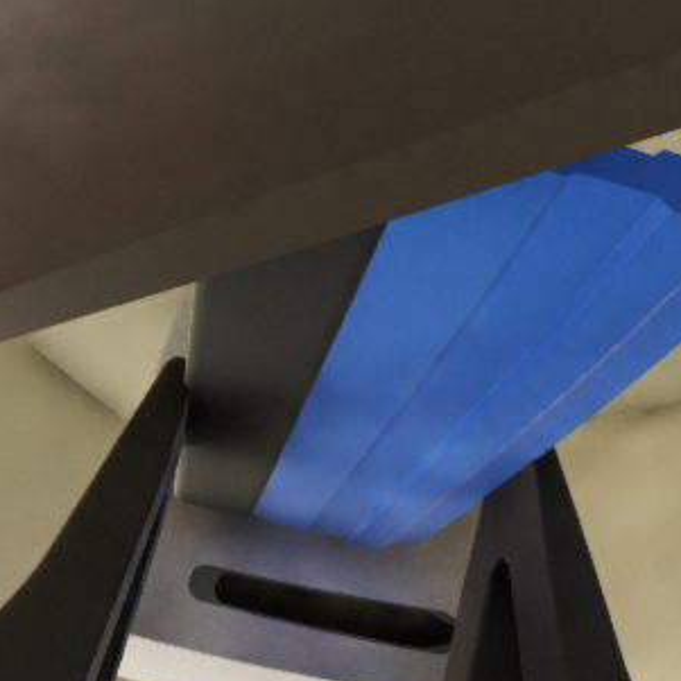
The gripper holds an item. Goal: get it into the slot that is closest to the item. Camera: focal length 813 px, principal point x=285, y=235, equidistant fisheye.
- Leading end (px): x=298, y=517
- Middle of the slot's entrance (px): x=344, y=614
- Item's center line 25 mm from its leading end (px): x=326, y=476
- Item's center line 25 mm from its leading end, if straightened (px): x=341, y=456
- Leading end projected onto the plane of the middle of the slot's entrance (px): x=294, y=521
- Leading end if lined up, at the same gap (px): x=348, y=611

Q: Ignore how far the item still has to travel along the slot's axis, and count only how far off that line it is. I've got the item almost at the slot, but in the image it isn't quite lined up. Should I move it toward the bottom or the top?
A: bottom

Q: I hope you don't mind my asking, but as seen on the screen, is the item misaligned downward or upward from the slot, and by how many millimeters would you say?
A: Upward, 16.3 mm

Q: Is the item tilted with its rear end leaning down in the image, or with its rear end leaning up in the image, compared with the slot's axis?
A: Down

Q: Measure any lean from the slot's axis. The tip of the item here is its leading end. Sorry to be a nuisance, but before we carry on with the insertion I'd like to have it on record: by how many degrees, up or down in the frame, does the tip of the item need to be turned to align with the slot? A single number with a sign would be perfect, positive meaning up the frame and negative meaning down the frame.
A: -7°

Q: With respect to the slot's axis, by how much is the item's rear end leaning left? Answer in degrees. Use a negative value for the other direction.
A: 5

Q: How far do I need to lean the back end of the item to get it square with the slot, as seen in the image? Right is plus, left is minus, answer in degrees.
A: 5°
